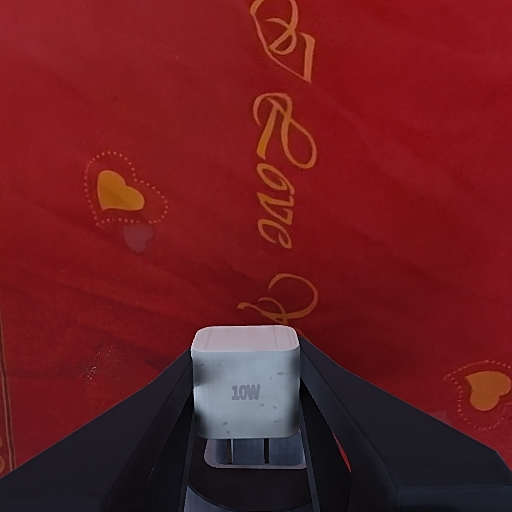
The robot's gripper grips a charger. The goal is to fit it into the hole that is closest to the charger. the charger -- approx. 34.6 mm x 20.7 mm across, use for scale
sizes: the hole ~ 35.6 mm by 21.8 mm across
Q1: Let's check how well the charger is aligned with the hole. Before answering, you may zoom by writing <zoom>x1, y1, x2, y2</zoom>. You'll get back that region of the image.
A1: <zoom>150, 262, 400, 512</zoom>
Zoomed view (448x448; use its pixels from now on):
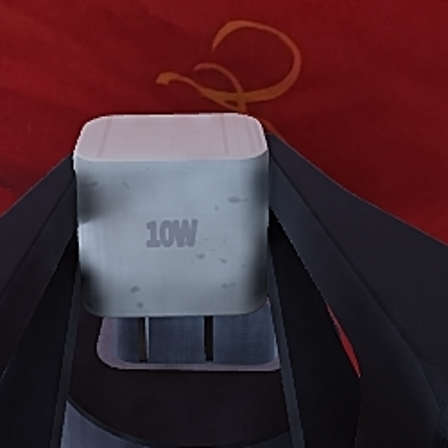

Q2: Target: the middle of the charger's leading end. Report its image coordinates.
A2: (176, 353)

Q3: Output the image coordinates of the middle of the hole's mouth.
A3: (195, 328)

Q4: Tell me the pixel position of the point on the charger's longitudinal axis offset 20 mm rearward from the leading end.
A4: (174, 261)

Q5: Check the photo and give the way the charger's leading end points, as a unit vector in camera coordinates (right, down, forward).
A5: [0.02, 0.98, 0.19]

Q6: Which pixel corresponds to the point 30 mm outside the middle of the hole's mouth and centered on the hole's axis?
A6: (195, 197)

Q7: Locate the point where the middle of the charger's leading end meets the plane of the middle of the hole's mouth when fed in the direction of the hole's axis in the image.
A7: (176, 368)

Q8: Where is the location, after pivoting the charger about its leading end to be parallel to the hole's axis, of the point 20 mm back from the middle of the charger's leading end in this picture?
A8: (176, 258)

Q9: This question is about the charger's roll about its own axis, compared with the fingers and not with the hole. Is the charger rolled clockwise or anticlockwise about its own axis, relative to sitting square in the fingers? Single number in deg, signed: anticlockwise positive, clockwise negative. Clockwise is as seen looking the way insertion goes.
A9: -1

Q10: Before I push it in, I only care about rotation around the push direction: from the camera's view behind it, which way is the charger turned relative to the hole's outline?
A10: Counterclockwise

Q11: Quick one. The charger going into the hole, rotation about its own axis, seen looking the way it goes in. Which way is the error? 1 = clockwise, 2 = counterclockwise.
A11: 2

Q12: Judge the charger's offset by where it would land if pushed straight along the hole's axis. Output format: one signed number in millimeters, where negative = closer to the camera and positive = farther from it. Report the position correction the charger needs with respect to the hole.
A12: 12.0

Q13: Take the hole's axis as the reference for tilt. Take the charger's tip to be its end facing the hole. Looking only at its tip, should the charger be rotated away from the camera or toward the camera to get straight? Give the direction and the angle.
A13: Toward the camera, 3°

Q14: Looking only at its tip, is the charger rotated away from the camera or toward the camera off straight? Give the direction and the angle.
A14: Away from the camera, 3°

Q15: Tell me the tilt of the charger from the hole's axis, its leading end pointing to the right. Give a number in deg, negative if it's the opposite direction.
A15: 1

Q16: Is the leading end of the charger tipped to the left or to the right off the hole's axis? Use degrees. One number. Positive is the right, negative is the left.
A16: 1
